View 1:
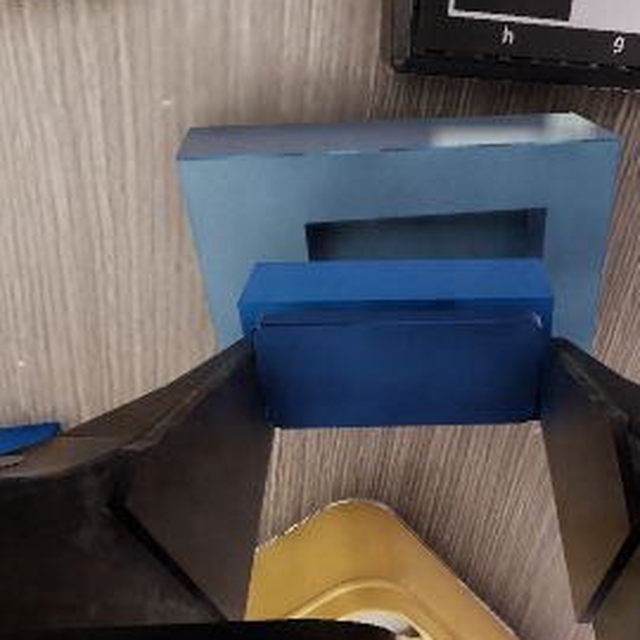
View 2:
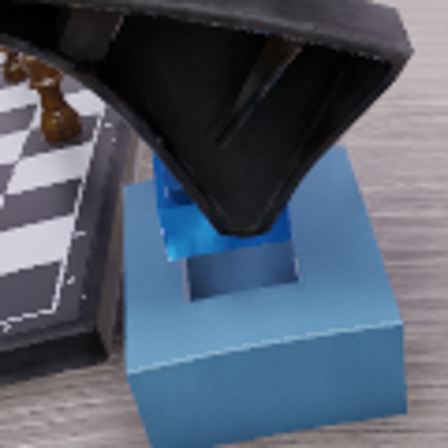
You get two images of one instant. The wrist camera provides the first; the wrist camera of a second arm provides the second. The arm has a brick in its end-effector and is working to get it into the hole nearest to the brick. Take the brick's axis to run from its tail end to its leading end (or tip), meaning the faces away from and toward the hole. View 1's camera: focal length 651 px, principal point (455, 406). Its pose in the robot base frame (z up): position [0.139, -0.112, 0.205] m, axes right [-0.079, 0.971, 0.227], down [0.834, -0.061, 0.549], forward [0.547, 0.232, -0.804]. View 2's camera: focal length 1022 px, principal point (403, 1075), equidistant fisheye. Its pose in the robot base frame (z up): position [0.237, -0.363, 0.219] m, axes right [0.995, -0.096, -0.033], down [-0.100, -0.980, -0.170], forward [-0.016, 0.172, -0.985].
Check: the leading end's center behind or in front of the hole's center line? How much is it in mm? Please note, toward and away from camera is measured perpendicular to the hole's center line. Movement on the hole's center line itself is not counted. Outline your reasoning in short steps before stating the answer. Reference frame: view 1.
View 1: leading end at (402, 322), hole at (430, 273)
View 2: leading end at (219, 179), hole at (234, 235)
Let g be the gap along the axis, d the offset away from view 1's camera, and s the offset to the right in view 1
s ≈ -11.7 mm
In view 1 it looks 7.0 mm out along the axis: 0.42 g + 0.9 d + 0.07 s = 7.0
In view 2 it looks 18.0 mm out along the axis: 0.85 g + 0.17 d + 0.5 s = 18.0
Solving: g = 29.0 mm, d = -4.9 mm
Final answer: 4.9 mm in front
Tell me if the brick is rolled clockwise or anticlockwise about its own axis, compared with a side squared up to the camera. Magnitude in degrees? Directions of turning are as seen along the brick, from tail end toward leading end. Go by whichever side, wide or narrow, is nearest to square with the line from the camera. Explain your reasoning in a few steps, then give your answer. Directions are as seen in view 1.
Across its leading end, its midline runs from (267, 324) to (535, 320)
Square to the camera, that would run from (265, 315) to (534, 329)
So it's rolled about 5° anticlockwise
Final answer: 5° anticlockwise
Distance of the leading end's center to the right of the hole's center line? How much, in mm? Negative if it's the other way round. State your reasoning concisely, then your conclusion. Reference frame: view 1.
Leading end at (402, 322), hole at (430, 273)
Gap along the axis ≈ 29.2 mm
Pushed straight in, it lands at (385, 275)
Its miss has a component of 42.2 px to the left
Scale that way ≈ 3.6 px/mm
Offset = 42.2 / 3.6 = 11.7 mm
Final answer: -11.7
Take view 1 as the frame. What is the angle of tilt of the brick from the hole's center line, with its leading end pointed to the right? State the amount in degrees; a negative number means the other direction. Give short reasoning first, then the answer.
Leading end at (402, 322)
20 mm back along its center line: (400, 367)
If it were straight, that would be at (417, 363)
The difference has a component of 17.2 px to the left
At about 4.66 px/mm, that's 17.2 / 4.66 = 3.7 mm
Its tail end leans asin(3.7 / 20) = 11° that way, so its leading end points to the right
Final answer: 11
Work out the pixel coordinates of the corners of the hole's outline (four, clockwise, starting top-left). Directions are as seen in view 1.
(304, 223), (547, 207), (537, 316), (318, 338)
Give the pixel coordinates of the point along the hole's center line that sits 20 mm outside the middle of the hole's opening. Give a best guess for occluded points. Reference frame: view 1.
(446, 304)
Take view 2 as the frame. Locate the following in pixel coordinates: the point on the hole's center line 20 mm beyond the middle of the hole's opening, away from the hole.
(224, 184)
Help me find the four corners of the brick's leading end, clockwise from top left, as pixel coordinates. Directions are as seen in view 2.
(155, 129), (264, 111), (291, 240), (168, 261)
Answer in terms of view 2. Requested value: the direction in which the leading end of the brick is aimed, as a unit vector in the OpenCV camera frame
[-0.04, 0.00, 1.00]
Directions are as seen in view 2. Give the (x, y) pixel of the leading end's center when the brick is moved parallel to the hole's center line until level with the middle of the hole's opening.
(234, 256)
